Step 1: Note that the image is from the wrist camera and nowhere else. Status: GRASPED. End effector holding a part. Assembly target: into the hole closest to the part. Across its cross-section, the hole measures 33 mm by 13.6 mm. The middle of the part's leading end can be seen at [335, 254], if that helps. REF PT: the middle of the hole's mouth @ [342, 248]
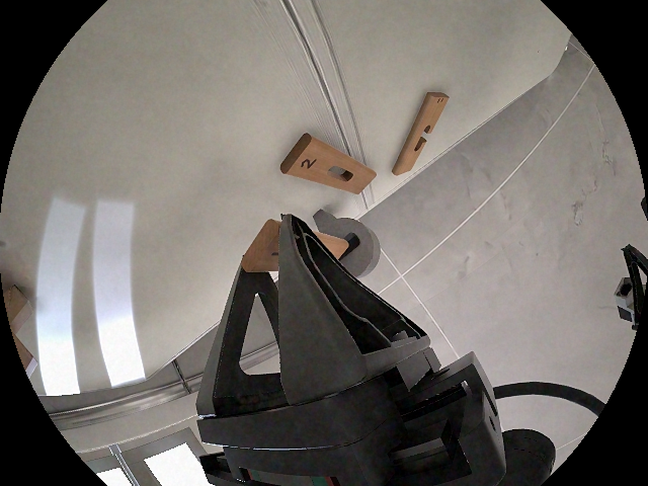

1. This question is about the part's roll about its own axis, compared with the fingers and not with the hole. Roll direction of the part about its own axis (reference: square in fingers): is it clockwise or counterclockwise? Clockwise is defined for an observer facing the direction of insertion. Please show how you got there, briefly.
Across its leading end, its midline runs from [325, 267] to [346, 241]
Square in the fingers, that would run from [323, 264] to [349, 243]
So it's rolled about 13° counterclockwise
Final answer: Counterclockwise
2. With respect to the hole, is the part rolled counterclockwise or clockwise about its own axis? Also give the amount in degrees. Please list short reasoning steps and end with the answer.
Across its leading end, its midline runs from [325, 267] to [346, 241]
Matched to the hole, that would run from [323, 264] to [348, 243]
So it's rolled about 11° counterclockwise
Final answer: 11° counterclockwise
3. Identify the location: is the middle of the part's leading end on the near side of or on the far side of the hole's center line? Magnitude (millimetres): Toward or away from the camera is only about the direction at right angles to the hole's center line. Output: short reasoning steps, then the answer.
Leading end at [335, 254], hole at [342, 248]
Gap along the axis ≈ 8.7 mm
Pushed straight in, it lands at [339, 254]
Its miss has a component of 1.7 px to the far side
Scale that way ≈ 1.11 px/mm
Offset = 1.7 / 1.11 = 1.5 mm
Final answer: 1.5 mm to the far side
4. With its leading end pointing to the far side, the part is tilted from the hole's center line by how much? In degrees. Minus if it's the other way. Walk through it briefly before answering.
Leading end at [335, 254]
50 mm back along its center line: [304, 251]
If it were straight, that would be at [304, 250]
The difference has a component of 0.8 px to the near side
At about 1.43 px/mm, that's 0.8 / 1.43 = 0.6 mm
Its tail end leans asin(0.6 / 50) = 1° that way, so its leading end points to the far side
Final answer: +1
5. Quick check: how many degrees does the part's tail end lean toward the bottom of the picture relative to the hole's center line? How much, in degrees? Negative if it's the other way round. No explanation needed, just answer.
+1
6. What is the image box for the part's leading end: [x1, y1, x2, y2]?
[323, 239, 348, 268]
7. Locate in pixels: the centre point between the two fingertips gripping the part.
[271, 243]
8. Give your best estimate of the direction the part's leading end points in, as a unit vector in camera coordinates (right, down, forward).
[0.42, 0.08, 0.90]
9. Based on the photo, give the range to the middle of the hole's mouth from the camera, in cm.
18.8 cm
